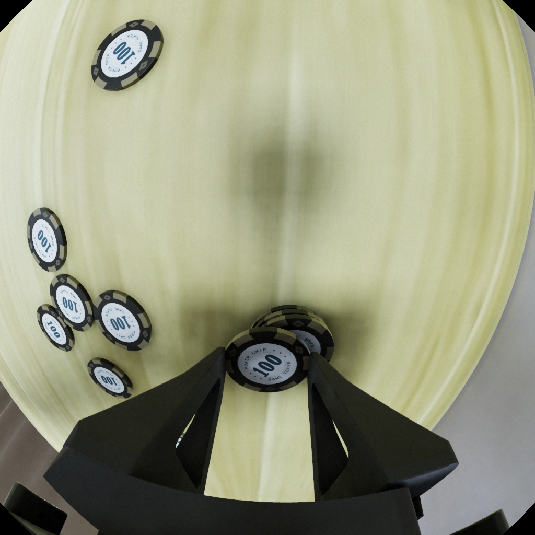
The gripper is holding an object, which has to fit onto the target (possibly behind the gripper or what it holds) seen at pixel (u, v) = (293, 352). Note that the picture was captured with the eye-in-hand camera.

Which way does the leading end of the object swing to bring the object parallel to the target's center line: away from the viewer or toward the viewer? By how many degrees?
0.5° away
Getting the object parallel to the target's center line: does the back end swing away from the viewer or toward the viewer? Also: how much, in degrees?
0.5° toward
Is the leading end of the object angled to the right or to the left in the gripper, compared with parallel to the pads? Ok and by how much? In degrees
Hard to tell from this view: somewhere between 14.0° left and 19.0° right. A closer look or another angle would help.
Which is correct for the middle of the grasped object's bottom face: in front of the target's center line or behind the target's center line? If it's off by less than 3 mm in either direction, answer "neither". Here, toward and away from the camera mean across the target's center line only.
neither
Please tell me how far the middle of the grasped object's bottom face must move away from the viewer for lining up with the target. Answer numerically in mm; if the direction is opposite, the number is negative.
-0.7
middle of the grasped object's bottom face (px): (267, 360)
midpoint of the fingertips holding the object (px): (267, 360)
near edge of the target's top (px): (293, 317)
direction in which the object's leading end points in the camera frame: [0.03, -0.37, 0.93]
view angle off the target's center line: 41.3°
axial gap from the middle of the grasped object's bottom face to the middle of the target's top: 4.9 mm
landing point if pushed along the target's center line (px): (267, 354)
